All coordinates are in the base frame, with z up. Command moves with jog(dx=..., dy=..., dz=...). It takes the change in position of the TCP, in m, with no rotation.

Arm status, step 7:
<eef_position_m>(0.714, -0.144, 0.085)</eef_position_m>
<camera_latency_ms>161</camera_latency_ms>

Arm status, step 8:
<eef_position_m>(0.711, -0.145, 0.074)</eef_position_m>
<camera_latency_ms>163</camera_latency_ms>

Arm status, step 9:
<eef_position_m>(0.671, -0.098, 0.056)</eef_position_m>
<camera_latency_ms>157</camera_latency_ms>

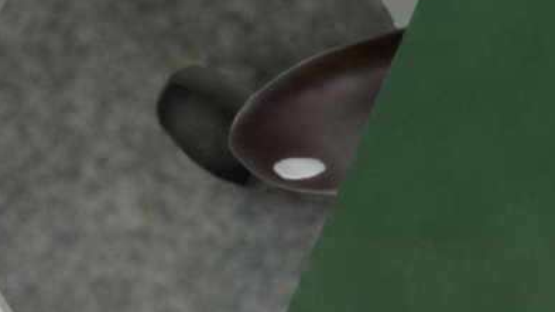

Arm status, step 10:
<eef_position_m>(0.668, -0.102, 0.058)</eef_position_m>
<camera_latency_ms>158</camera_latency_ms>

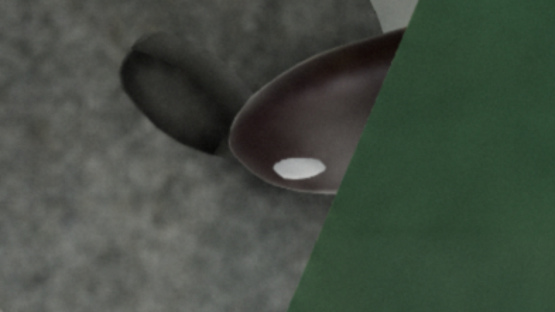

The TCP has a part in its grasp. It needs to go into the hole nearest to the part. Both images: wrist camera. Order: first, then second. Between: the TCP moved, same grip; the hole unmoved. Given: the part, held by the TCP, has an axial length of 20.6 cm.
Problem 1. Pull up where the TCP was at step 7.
(0.714, -0.144, 0.085)
